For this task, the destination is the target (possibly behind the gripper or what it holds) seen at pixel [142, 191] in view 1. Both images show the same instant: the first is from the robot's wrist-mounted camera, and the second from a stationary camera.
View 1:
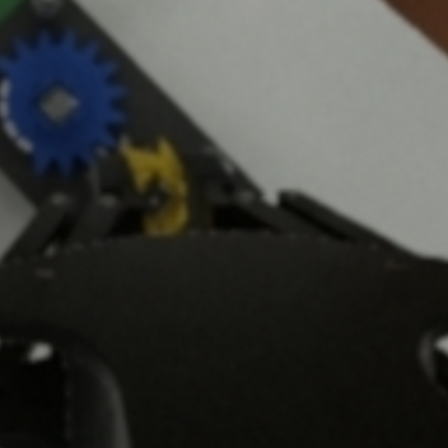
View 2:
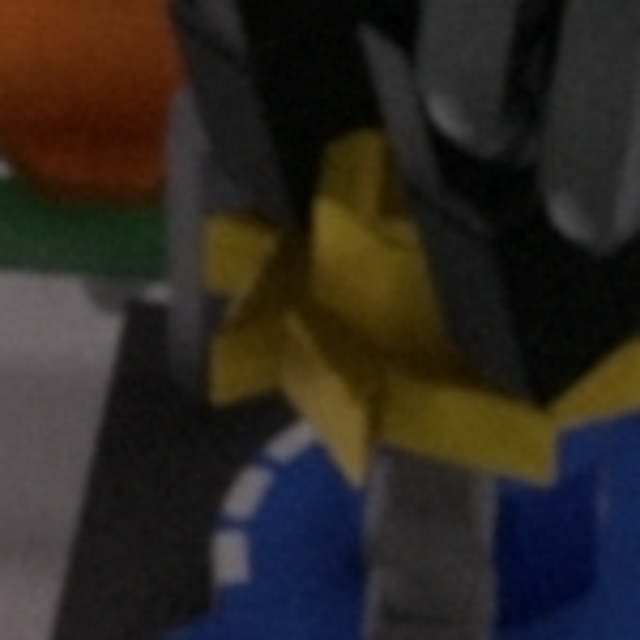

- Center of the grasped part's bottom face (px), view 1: (149, 196)
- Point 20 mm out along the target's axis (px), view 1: (154, 203)
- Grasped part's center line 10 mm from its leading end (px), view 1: (155, 200)
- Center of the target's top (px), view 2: (429, 479)
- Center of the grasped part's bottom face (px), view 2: (437, 345)
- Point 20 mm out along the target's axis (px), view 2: (432, 243)
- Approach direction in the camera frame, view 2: [-0.08, 0.79, 0.60]
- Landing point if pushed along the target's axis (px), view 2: (435, 478)
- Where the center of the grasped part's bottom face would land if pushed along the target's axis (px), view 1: (142, 190)

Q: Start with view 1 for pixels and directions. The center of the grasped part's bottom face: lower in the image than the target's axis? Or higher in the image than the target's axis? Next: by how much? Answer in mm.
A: Higher, 0.4 mm

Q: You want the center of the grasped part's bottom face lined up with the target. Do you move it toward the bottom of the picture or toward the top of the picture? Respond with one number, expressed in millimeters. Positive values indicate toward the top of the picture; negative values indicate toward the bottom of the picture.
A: -0.4

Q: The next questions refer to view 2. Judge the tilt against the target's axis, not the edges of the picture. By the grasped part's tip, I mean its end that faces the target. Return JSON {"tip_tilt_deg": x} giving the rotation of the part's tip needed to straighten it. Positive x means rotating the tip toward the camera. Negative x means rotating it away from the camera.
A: {"tip_tilt_deg": -3}
